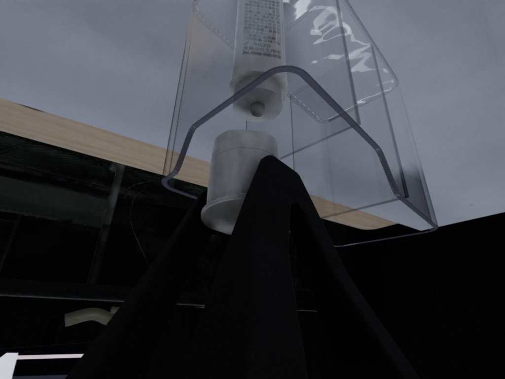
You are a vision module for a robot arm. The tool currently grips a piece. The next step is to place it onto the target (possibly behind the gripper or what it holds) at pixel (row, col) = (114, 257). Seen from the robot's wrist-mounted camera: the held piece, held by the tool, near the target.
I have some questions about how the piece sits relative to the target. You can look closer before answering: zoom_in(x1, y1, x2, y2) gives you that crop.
zoom_in(160, 60, 310, 210)
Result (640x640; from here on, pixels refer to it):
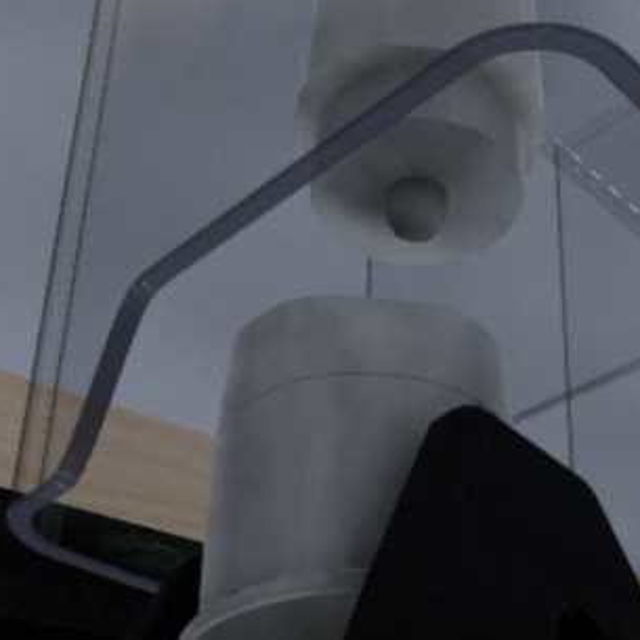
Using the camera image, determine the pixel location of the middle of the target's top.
[415, 232]
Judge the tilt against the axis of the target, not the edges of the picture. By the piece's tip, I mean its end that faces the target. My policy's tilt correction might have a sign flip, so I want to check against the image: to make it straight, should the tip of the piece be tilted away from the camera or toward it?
The tip should be tilted toward the camera.
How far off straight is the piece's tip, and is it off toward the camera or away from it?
5.9°, away from the camera
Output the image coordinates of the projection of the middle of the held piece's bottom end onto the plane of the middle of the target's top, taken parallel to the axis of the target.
[368, 234]
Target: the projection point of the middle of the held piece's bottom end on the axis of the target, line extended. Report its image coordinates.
[413, 388]
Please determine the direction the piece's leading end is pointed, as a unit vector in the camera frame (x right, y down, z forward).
[-0.02, -0.86, 0.51]
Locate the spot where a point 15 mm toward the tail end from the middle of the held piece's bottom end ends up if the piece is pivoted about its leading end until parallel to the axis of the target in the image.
[358, 556]
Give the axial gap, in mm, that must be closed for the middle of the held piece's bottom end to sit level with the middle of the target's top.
16.1 mm
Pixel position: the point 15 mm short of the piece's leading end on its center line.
[364, 546]
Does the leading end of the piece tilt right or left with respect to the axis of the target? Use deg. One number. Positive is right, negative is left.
-1.8
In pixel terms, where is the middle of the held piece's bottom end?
[363, 390]
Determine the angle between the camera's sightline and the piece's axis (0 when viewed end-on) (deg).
51.8 degrees
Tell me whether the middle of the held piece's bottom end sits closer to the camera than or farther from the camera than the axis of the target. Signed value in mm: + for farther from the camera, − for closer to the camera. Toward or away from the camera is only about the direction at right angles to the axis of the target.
0.4
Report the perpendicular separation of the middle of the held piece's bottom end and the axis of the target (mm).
4.2 mm
